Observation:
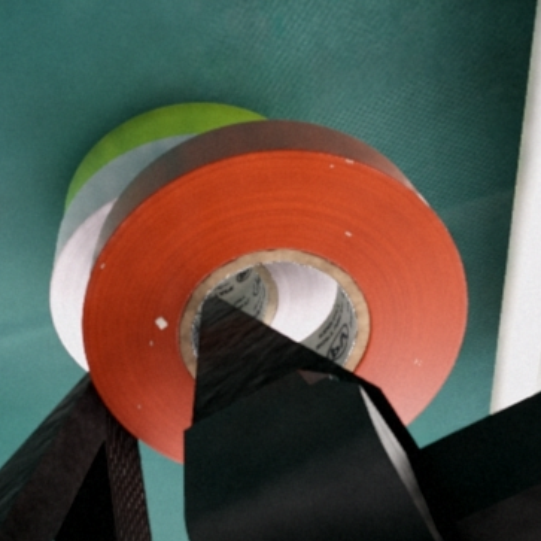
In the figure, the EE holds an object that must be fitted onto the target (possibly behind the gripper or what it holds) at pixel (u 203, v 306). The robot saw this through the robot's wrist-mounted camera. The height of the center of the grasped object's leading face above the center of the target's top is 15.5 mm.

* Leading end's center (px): [263, 288]
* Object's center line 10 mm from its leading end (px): [269, 312]
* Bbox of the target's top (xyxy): [51, 174, 354, 407]
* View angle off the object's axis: 30 degrees
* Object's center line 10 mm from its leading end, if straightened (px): [270, 319]
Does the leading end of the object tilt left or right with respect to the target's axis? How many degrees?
0 degrees
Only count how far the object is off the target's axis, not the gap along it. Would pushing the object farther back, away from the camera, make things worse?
No
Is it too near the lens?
Yes
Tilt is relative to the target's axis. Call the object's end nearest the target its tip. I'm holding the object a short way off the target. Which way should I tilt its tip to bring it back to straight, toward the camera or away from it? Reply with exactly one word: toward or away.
toward
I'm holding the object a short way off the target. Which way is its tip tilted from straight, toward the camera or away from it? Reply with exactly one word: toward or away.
away
